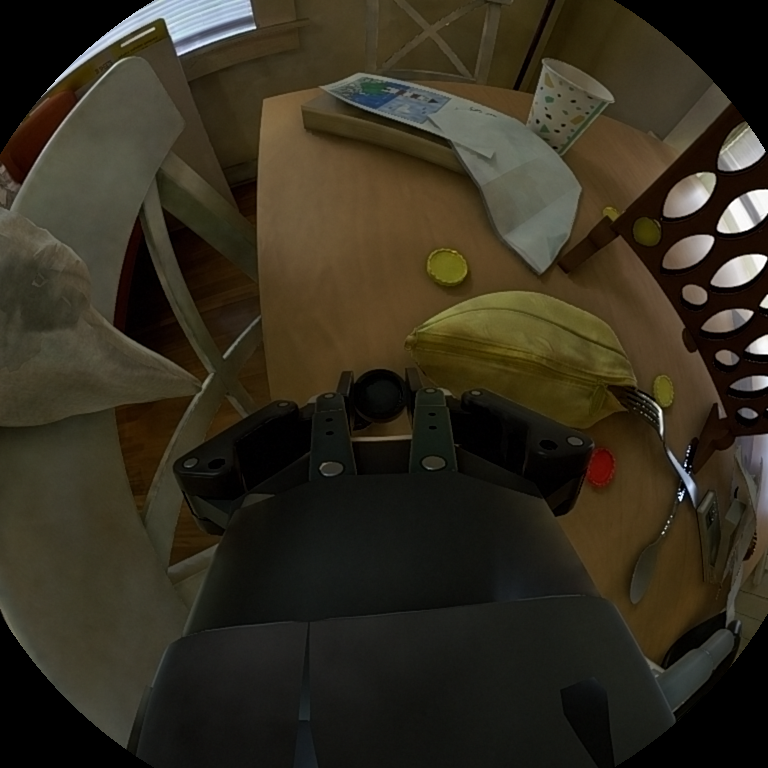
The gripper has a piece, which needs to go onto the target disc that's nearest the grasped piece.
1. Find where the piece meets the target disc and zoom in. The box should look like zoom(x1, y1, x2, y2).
zoom(270, 330, 460, 520)
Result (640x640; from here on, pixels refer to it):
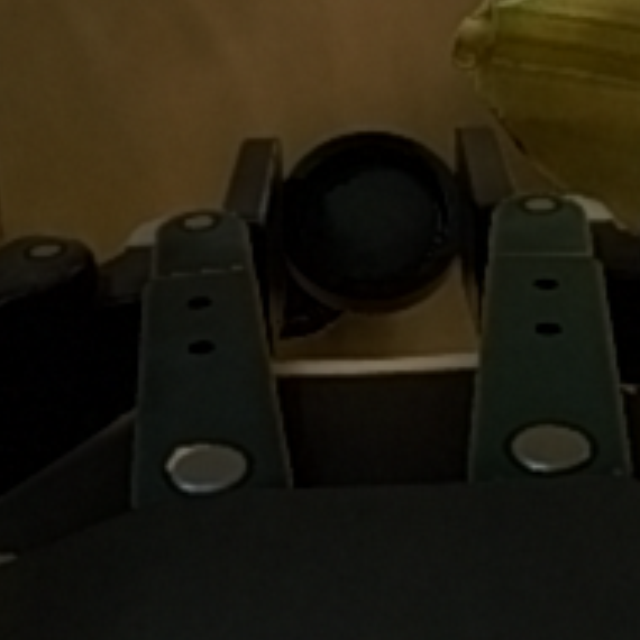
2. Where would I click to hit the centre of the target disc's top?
(283, 258)
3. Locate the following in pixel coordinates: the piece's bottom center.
(371, 230)
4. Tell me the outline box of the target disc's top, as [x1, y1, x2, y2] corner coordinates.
[203, 179, 364, 339]
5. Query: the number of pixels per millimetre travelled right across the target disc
5.1
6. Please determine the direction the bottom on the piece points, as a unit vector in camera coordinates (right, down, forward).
[-0.02, 0.49, 0.87]
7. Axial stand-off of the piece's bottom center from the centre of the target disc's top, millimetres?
Hard to tell when looking along the axis: roughly 9 to 30 mm. A look from the side would help.
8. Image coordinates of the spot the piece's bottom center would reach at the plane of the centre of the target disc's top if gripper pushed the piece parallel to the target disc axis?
(367, 246)
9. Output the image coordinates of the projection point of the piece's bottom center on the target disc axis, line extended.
(274, 245)
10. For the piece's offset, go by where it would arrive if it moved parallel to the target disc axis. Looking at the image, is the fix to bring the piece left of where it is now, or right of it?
The fix is to bring it left.
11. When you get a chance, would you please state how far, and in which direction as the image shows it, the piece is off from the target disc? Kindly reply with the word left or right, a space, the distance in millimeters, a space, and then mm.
right 16 mm
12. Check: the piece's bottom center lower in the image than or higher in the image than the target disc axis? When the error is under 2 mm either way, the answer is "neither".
Higher
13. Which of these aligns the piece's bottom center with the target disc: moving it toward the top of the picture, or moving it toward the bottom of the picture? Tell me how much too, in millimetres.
Down, 3 mm
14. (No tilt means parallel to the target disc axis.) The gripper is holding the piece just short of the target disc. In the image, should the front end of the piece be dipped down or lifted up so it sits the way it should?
up
